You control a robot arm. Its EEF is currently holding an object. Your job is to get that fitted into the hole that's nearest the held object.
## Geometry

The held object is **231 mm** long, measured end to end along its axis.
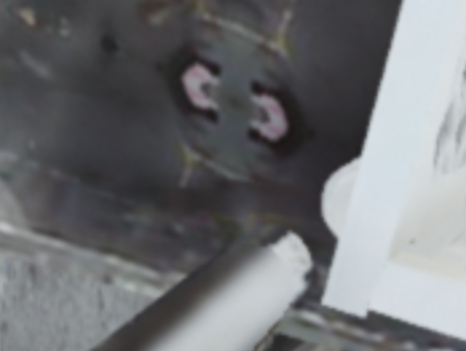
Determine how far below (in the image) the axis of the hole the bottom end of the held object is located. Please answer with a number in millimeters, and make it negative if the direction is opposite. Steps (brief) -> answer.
Leading end at [269, 267], hole at [363, 205]
Gap along the axis ≈ 102.1 mm
Pushed straight in, it lands at [374, 197]
Its miss has a component of 8.6 px up in the image
Scale that way ≈ 4.24 px/mm
Offset = 8.6 / 4.24 = 2.0 mm
So: -2.0
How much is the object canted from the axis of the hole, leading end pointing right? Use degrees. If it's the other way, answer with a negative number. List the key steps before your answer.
Leading end at [269, 267]
50 mm back along its center line: [219, 315]
If it were straight, that would be at [191, 320]
The difference has a component of 28.4 px right
At about 6.24 px/mm, that's 28.4 / 6.24 = 4.6 mm
Its rear end leans asin(4.6 / 50) = 5° that way, so its leading end points left
So: -5
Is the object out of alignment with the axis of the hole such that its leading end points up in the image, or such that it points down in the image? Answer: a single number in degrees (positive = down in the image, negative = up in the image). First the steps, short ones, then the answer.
Leading end at [269, 267]
50 mm back along its center line: [219, 315]
If it were straight, that would be at [191, 320]
The difference has a component of 6.6 px up in the image
At about 6.39 px/mm, that's 6.6 / 6.39 = 1.0 mm
Its rear end leans asin(1.0 / 50) = 1° that way, so its leading end points down in the image
So: 1
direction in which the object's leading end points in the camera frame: [0.21, -0.06, 0.98]
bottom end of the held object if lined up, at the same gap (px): [254, 278]
